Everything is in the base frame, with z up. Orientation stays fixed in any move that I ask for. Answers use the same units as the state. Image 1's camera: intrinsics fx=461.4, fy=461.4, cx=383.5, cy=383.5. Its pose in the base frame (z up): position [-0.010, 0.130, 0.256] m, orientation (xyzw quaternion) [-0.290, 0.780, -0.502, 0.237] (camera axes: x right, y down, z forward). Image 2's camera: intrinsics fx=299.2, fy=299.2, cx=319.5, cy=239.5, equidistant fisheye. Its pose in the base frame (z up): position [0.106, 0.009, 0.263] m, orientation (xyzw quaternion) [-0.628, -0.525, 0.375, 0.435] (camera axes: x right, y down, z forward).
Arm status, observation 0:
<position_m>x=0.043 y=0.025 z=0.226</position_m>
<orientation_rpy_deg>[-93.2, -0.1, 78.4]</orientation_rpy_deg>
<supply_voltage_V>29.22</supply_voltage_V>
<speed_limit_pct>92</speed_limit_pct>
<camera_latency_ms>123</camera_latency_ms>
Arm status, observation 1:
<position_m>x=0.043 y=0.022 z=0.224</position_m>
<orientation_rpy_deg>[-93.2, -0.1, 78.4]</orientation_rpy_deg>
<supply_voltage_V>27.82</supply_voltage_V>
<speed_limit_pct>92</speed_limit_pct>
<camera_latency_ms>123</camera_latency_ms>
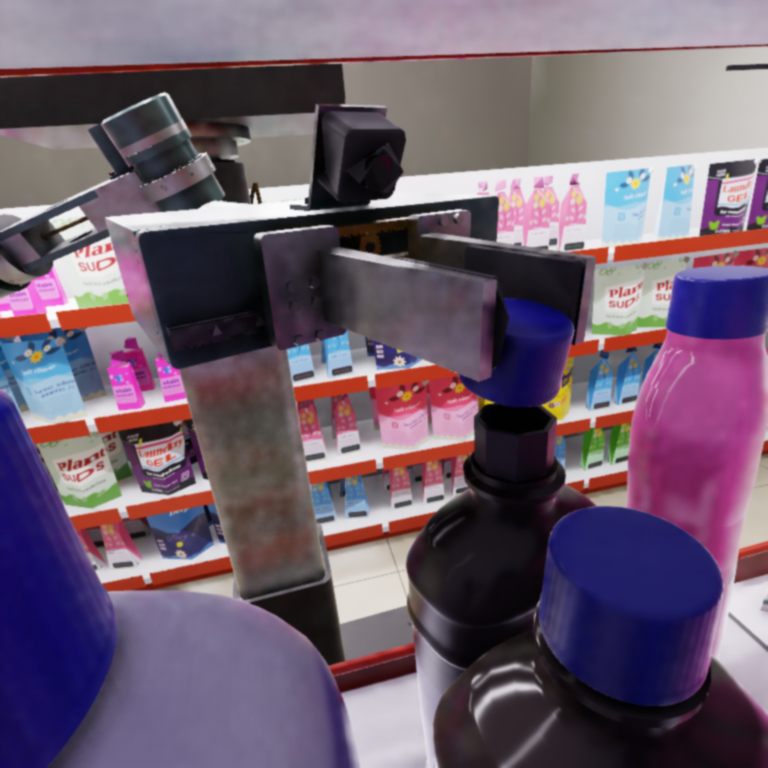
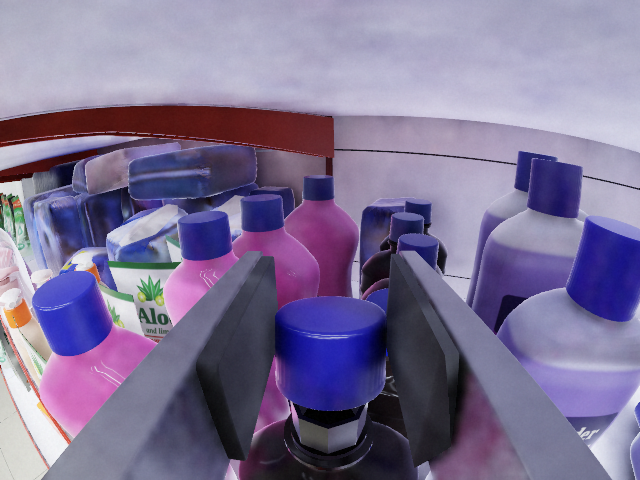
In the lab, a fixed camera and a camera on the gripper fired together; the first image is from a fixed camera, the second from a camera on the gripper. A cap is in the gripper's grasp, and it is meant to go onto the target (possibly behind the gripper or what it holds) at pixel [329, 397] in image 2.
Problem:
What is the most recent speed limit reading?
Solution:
92%

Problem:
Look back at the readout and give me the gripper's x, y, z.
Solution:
x=0.043 y=0.022 z=0.224

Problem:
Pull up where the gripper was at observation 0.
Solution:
x=0.043 y=0.025 z=0.226

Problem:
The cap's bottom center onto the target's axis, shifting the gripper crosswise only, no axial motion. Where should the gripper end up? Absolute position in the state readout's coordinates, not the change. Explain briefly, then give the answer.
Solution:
Now at x=0.043 y=0.022 z=0.224
Move by x=-0.003 y=0.000 z=0.000
x: 0.043 - 0.003 = 0.040
y: 0.022 + 0.000 = 0.022
z: 0.224 + 0.000 = 0.224
Final answer: x=0.040 y=0.022 z=0.224
